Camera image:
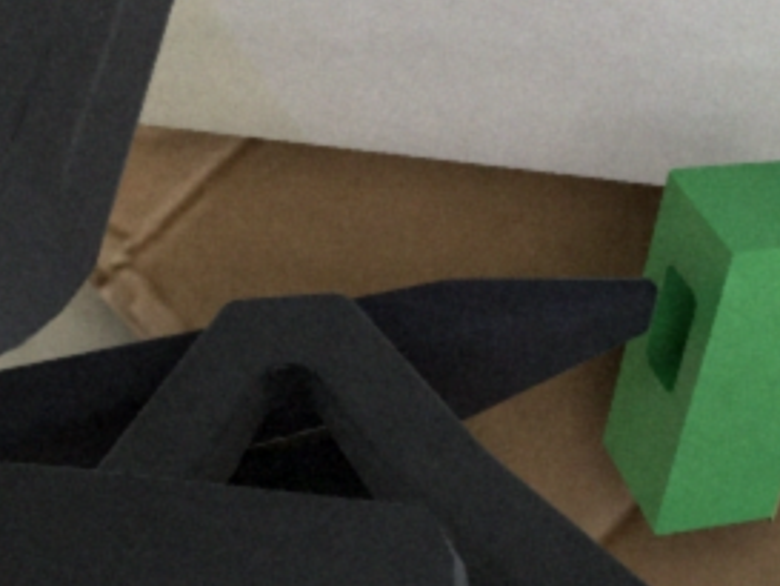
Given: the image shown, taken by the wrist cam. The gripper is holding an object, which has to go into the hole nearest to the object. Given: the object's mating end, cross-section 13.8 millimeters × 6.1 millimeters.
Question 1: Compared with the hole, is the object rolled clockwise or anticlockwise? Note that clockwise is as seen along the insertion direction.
clockwise
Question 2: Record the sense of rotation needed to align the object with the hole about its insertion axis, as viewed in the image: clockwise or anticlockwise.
anticlockwise
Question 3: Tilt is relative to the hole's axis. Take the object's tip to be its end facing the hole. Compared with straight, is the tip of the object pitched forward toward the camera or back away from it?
The tip is pitched forward toward the camera.
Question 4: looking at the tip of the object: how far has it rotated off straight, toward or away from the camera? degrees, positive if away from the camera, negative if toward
-3.6°
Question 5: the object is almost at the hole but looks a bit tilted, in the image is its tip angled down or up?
its tip is angled up.
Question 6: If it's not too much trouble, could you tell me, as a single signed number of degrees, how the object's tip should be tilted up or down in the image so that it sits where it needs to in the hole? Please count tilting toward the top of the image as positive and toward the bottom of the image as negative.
-7.1°
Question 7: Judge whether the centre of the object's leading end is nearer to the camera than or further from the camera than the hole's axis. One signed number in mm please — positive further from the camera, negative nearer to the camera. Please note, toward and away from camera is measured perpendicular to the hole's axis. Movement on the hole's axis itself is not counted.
-2
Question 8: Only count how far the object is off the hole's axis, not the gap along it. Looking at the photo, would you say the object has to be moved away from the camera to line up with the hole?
Yes
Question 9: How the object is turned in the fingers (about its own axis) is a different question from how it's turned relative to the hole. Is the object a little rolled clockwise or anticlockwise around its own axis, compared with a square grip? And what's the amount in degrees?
7.6° clockwise
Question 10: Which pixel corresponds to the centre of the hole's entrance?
(670, 329)
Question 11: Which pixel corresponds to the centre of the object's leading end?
(653, 303)
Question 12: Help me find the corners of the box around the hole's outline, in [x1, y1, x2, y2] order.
[644, 259, 698, 399]
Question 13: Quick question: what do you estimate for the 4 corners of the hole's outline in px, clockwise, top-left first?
(669, 259), (698, 299), (671, 399), (644, 357)
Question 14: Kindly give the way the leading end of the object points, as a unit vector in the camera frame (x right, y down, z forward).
[0.95, -0.21, 0.25]
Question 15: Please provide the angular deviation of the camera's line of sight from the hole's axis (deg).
63.1
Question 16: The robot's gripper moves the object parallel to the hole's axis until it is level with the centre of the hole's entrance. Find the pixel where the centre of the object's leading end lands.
(672, 301)
